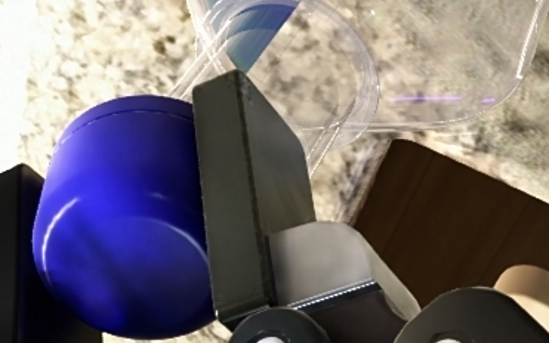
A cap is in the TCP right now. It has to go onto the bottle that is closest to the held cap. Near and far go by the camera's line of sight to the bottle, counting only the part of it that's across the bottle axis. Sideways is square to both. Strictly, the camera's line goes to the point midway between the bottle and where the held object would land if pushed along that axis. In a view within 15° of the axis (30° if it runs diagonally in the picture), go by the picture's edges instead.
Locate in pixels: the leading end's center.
[152, 181]
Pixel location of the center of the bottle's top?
[232, 146]
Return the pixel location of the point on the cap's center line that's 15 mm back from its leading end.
[141, 247]
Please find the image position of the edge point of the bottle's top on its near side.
[270, 97]
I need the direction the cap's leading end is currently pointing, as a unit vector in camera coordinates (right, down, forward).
[0.14, -0.55, 0.82]
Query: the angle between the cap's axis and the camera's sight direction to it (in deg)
37
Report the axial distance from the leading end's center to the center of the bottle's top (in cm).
1.28
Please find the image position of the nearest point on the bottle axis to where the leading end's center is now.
[195, 197]
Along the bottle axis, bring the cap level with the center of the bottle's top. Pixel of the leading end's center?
[190, 132]
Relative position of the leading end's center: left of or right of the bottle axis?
left
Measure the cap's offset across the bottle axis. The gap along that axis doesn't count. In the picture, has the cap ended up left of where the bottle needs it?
Yes
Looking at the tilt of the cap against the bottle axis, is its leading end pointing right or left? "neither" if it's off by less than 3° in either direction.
left
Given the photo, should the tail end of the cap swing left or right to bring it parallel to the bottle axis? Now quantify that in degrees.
17° left
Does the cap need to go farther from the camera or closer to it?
Closer to the camera, by 2.8 mm.
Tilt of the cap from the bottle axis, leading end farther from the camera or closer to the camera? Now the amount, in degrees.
15° farther
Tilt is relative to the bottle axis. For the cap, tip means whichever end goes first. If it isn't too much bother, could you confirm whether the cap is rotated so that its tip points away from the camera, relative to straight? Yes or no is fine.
Yes
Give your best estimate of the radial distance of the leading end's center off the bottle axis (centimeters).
0.70
